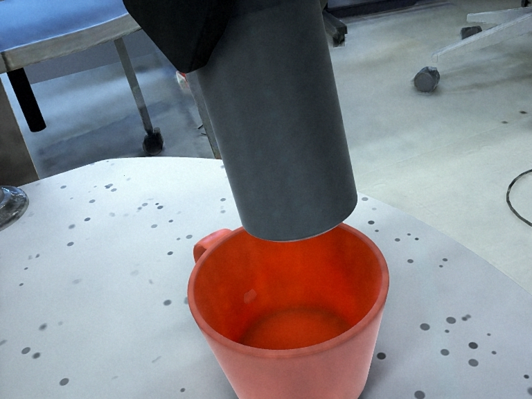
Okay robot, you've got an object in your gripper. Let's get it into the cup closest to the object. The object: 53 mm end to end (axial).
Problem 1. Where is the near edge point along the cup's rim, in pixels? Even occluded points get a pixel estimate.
(293, 348)
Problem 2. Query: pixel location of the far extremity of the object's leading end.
(297, 190)
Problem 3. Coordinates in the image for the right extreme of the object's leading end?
(357, 201)
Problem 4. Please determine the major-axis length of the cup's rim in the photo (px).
190
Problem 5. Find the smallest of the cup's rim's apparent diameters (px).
129
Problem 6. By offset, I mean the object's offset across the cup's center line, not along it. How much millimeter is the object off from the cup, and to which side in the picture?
5.6 mm to the right
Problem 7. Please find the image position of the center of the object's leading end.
(300, 214)
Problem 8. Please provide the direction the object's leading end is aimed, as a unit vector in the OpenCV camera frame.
[0.24, 0.87, 0.43]
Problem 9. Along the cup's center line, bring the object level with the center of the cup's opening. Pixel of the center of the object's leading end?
(310, 301)
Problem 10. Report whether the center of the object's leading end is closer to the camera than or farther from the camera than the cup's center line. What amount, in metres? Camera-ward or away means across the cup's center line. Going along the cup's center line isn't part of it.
0.0117 m closer
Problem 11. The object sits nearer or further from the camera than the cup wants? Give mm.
Nearer, 11.7 mm.
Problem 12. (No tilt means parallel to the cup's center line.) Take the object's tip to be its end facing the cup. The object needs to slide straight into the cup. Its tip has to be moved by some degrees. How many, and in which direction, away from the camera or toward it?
8.4 degrees, away from the camera.
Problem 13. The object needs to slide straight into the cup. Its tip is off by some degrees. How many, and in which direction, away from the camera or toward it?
8.4 degrees, toward the camera.
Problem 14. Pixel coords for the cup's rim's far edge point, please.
(280, 218)
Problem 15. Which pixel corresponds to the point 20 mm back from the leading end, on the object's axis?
(281, 137)
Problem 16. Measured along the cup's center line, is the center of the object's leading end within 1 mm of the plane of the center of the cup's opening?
no
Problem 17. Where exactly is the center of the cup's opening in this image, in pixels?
(286, 274)
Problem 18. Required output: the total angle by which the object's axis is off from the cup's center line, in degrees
10.7
